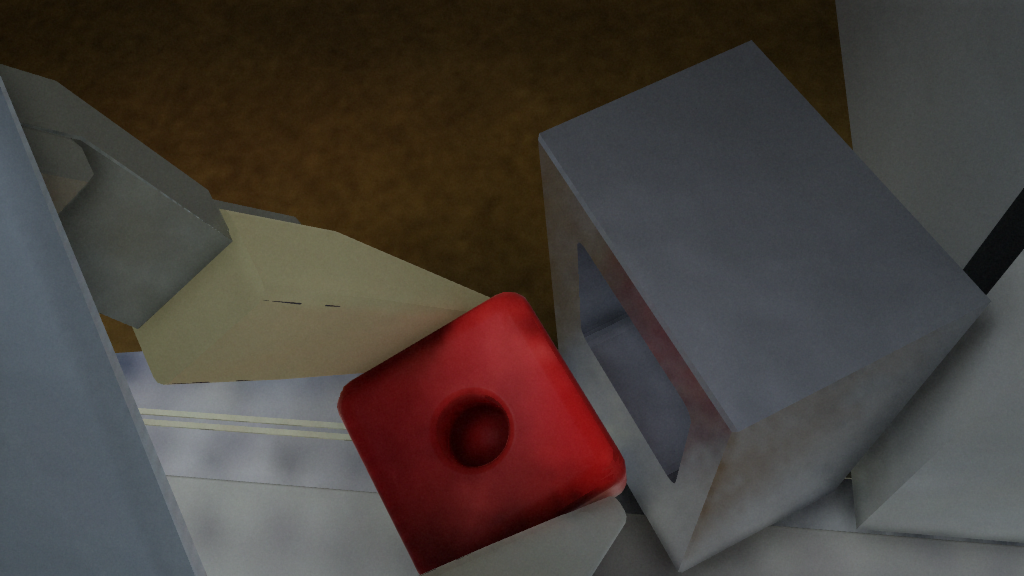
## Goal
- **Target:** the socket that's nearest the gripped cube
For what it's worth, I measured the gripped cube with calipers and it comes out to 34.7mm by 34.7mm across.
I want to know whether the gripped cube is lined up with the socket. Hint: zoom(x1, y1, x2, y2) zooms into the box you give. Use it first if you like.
zoom(310, 80, 780, 550)
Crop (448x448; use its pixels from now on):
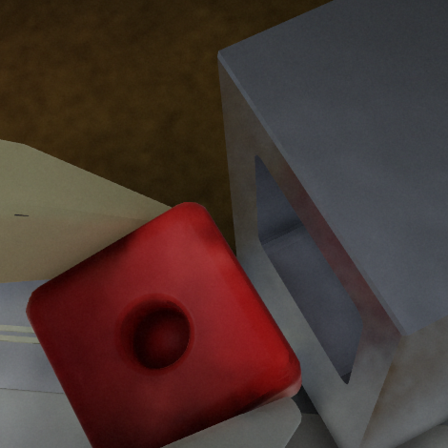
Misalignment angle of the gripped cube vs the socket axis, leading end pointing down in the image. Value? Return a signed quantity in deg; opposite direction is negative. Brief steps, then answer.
Leading end at (255, 296)
30 mm back along its center line: (110, 383)
If it were straight, that would be at (102, 371)
The difference has a component of 14.0 px down in the image
At about 5.79 px/mm, that's 14.0 / 5.79 = 2.4 mm
Its tail end leans asin(2.4 / 30) = 5° that way, so its leading end points up in the image
Answer: -5
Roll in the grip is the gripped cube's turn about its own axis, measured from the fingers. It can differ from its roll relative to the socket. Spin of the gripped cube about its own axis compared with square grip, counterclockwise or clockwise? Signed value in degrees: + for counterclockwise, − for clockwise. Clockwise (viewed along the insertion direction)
1
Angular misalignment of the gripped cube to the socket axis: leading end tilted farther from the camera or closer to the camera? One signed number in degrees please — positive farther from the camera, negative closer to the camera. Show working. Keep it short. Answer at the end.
If it were straight, the gripped cube would be seen about 81° from end-on
It's seen about 88° from end-on
Its tail end leans 88 - 81 = 7° farther from the camera, so its leading end points closer to the camera
Answer: -7
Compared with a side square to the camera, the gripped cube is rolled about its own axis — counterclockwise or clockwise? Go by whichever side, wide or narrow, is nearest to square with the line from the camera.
counterclockwise
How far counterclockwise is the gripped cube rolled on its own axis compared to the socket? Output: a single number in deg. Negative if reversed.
-10
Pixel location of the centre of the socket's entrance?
(302, 274)
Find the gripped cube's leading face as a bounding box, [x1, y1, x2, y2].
[196, 191, 307, 386]
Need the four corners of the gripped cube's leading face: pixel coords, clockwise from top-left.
(196, 191), (307, 371), (306, 386), (217, 240)
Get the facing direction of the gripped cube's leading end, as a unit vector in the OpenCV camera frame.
[0.86, -0.51, 0.04]
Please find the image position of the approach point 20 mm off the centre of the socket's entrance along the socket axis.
(203, 322)
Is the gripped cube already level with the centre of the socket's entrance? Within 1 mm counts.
no
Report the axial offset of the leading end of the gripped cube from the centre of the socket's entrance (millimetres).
9.6 mm
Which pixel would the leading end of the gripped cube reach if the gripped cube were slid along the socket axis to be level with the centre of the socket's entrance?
(302, 272)
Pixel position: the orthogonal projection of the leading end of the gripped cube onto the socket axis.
(255, 297)
